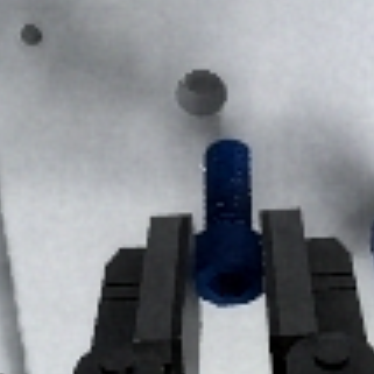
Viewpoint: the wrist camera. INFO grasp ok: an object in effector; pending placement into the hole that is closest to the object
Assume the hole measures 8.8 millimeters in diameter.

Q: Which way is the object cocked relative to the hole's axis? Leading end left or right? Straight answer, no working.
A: Left
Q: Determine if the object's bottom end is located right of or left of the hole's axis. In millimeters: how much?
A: Right, 5 mm
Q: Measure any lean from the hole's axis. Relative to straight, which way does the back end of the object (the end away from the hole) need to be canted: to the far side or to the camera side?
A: Camera side
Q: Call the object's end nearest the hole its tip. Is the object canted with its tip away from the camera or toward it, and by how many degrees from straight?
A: Tip toward the camera, 21°
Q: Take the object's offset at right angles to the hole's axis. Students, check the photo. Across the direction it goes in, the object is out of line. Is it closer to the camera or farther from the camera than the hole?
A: Farther
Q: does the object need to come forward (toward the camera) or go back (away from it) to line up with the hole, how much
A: forward, 8 mm
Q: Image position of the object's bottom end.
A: (227,152)
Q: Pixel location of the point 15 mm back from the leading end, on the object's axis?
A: (228,220)
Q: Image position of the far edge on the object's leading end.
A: (225,167)
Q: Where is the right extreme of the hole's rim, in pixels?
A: (225,95)
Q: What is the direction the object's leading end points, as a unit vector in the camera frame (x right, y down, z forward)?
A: [0.04, -0.74, 0.67]
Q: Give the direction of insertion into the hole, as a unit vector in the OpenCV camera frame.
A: [0.09, -0.44, 0.89]
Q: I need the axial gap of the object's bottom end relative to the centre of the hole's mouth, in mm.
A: 6 mm
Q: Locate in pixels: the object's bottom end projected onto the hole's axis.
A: (199,108)
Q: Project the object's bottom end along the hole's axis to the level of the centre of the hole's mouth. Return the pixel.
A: (227,137)
